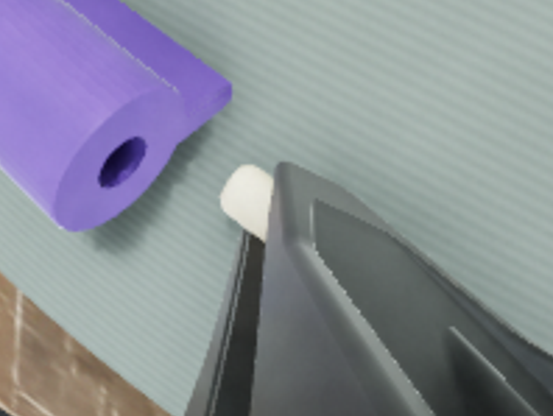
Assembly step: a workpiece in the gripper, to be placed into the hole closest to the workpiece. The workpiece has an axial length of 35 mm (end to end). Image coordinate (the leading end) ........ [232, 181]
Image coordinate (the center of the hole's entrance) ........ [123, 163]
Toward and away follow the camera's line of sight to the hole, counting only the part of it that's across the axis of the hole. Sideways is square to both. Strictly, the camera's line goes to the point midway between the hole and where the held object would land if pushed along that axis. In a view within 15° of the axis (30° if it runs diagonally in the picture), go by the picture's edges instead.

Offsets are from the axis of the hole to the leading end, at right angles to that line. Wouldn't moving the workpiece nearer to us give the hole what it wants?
Yes
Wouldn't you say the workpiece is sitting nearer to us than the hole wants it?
No
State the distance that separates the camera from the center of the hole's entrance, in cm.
11.2 cm
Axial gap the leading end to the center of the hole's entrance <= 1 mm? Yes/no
no
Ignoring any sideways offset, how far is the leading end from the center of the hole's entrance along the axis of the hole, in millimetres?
13.0 mm
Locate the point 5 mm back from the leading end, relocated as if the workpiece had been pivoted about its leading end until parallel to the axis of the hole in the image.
[257, 201]
